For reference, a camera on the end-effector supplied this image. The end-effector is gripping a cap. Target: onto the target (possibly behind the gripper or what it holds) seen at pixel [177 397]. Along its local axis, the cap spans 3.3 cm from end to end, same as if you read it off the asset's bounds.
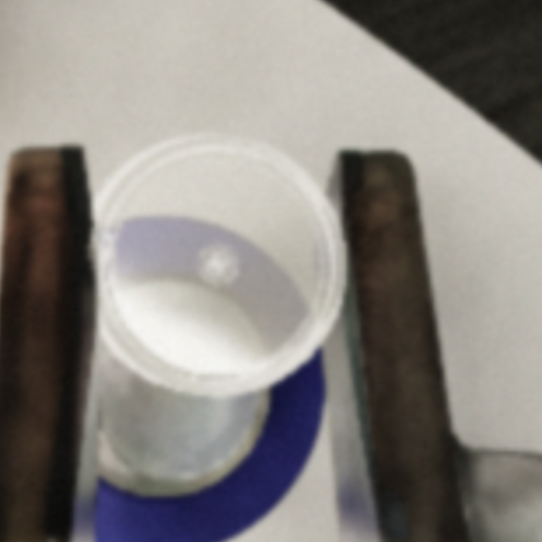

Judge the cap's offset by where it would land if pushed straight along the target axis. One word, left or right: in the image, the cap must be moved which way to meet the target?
left
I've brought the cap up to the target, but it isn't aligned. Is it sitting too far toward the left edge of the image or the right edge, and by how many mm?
The right edge, 2.9 mm
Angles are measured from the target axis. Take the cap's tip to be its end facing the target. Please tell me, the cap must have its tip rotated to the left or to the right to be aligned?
To the left.
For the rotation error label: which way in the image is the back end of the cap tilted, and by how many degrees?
Left, 3°
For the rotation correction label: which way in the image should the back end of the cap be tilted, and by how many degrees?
Right, 3°
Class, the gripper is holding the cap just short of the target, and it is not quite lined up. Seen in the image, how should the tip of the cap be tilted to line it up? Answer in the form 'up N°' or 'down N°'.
down 4°
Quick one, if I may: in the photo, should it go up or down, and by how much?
Down, 14.2 mm
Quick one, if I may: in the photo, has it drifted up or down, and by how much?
Up, 14.2 mm
